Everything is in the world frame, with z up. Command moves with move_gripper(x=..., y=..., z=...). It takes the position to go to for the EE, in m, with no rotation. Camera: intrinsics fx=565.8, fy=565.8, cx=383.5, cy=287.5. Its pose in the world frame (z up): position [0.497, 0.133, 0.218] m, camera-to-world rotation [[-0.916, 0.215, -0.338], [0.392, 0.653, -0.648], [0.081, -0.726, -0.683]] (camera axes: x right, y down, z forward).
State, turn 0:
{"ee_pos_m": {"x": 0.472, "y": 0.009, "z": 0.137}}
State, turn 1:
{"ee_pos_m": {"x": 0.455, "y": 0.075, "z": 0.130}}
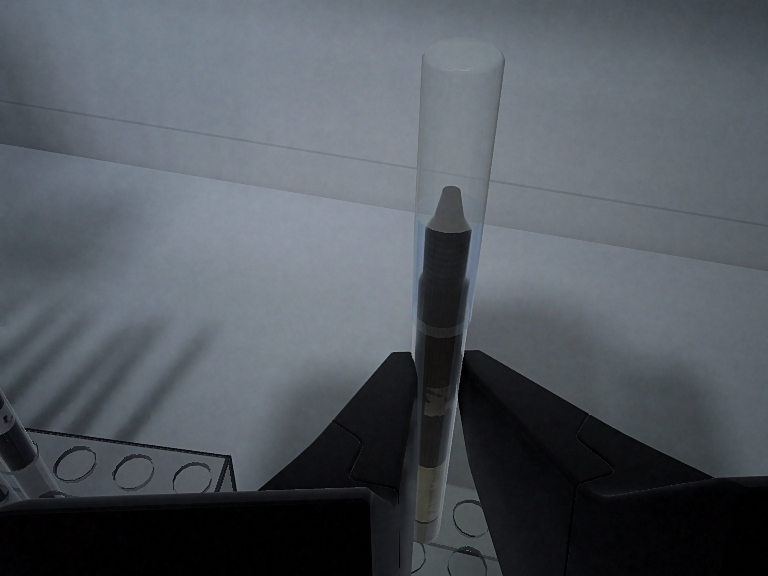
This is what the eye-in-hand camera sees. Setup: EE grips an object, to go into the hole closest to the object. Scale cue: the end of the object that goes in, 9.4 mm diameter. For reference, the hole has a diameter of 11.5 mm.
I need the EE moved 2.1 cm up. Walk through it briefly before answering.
Now at {"x": 0.455, "y": 0.075, "z": 0.130}
Move by {"x": 0.000, "y": 0.000, "z": 0.021}
x: 0.455 + 0.000 = 0.455
y: 0.075 + 0.000 = 0.075
z: 0.130 + 0.021 = 0.151
=> move_gripper(x=0.455, y=0.075, z=0.151)
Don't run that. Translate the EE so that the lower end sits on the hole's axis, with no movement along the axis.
move_gripper(x=0.457, y=0.074, z=0.130)
